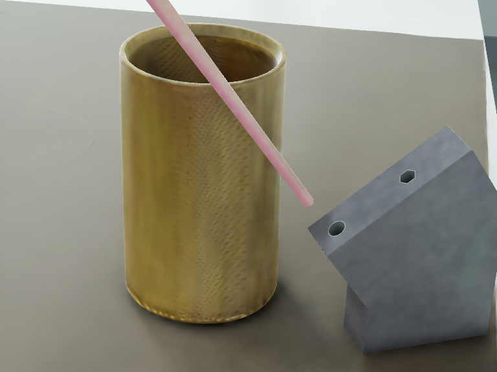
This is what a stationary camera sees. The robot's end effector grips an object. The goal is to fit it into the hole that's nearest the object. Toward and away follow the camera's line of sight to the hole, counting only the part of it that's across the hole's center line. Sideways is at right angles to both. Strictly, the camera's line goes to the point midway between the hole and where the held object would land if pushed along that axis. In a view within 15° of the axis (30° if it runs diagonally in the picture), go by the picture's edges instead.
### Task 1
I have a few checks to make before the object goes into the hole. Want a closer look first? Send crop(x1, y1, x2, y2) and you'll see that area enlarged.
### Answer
crop(250, 160, 360, 270)
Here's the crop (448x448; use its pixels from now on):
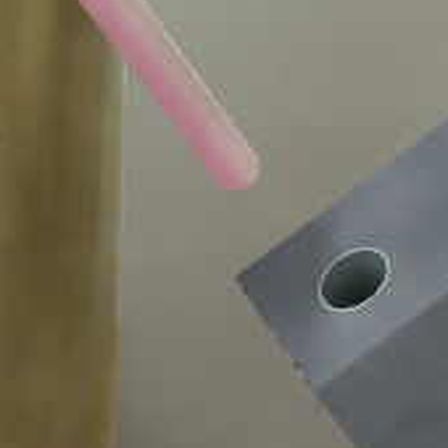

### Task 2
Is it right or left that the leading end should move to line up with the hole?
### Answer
Right

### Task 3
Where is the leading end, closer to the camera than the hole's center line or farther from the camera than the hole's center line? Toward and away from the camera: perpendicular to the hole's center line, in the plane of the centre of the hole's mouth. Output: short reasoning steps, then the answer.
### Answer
Leading end at [243, 177], hole at [353, 279]
Gap along the axis ≈ 22.9 mm
Pushed straight in, it lands at [336, 300]
Its miss has a component of 6.7 px closer to the camera
Scale that way ≈ 5.85 px/mm
Offset = 6.7 / 5.85 = 1.1 mm
Answer: Closer

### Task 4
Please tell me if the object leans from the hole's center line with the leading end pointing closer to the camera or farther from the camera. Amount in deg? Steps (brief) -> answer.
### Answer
Leading end at [243, 177]
20 mm back along its center line: [157, 62]
If it were straight, that would be at [157, 64]
The difference has a component of 1.7 px farther from the camera
At about 5.69 px/mm, that's 1.7 / 5.69 = 0.3 mm
Its back end leans asin(0.3 / 20) = 1° that way, so its leading end points closer to the camera
Answer: Closer, 1°

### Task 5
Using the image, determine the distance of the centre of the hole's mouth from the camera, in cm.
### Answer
54.1 cm

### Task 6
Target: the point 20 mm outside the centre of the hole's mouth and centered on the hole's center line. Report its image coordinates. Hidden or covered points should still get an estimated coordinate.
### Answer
[273, 171]

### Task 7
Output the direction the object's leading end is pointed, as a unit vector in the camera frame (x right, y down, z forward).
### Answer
[0.50, 0.63, 0.59]

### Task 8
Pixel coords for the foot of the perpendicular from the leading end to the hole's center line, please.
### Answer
[261, 155]
